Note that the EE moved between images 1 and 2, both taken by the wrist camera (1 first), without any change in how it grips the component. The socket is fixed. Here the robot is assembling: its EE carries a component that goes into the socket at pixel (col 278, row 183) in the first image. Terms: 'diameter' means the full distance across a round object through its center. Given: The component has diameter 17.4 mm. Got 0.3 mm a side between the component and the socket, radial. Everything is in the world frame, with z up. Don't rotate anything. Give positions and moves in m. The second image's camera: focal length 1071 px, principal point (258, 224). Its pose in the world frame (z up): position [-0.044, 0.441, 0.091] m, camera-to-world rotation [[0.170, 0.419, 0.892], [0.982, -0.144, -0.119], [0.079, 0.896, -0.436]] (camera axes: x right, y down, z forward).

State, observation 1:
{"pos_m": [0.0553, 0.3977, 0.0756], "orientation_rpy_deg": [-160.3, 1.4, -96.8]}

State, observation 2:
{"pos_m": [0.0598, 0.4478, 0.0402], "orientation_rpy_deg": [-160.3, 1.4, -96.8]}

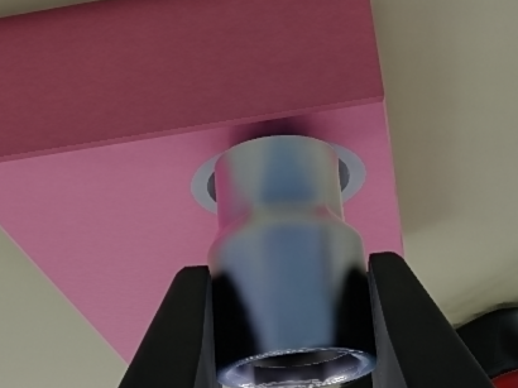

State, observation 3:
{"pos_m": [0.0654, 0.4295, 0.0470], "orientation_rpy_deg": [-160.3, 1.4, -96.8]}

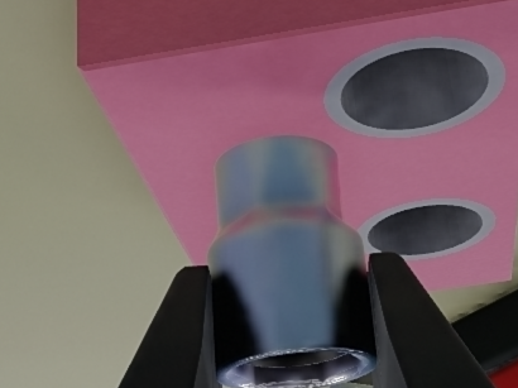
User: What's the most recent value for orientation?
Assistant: [-160.3, 1.4, -96.8]
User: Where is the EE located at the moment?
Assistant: [0.0654, 0.4295, 0.0470]
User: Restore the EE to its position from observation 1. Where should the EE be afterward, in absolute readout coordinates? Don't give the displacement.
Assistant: [0.0553, 0.3977, 0.0756]
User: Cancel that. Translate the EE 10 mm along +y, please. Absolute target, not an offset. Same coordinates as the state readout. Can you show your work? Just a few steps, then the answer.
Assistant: Now at [0.0654, 0.4295, 0.0470]
Move by [0.0000, 0.0100, 0.0000]
x: 0.0654 + 0.0000 = 0.0654
y: 0.4295 + 0.0100 = 0.4395
z: 0.0470 + 0.0000 = 0.0470
Answer: [0.0654, 0.4395, 0.0470]
